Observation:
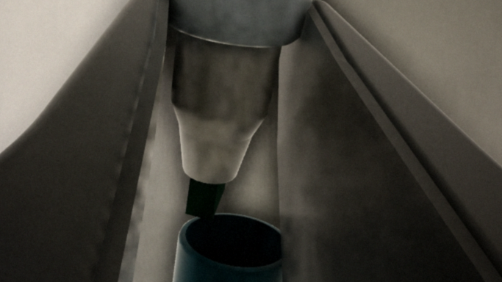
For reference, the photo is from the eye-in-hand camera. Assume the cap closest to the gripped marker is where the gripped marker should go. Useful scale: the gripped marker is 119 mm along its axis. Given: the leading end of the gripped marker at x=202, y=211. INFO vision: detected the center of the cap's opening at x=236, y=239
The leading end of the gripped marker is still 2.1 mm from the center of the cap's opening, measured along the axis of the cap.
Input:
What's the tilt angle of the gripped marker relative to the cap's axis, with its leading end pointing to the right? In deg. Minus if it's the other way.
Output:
-0.3

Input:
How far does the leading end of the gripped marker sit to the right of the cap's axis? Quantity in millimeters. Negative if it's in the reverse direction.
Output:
-4.6

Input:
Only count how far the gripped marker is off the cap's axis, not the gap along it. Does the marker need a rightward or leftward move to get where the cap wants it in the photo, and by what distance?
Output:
Rightward, 4.6 mm

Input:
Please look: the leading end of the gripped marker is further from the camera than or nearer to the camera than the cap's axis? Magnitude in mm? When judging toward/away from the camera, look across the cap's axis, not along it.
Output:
1.7 mm further

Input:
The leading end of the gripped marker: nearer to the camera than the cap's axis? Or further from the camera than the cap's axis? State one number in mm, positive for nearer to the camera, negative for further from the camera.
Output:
-1.7

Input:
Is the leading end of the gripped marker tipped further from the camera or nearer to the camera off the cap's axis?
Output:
Further

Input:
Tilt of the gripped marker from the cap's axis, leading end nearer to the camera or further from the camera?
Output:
Further

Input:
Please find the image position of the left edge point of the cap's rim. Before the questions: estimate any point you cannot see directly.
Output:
x=185, y=231

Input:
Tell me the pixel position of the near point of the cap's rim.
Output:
x=233, y=266

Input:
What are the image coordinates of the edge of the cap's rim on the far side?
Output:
x=238, y=215

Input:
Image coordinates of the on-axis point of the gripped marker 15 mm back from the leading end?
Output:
x=219, y=97

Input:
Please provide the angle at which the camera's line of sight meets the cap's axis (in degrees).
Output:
60.9

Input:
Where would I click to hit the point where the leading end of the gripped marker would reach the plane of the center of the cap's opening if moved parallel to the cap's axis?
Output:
x=200, y=226
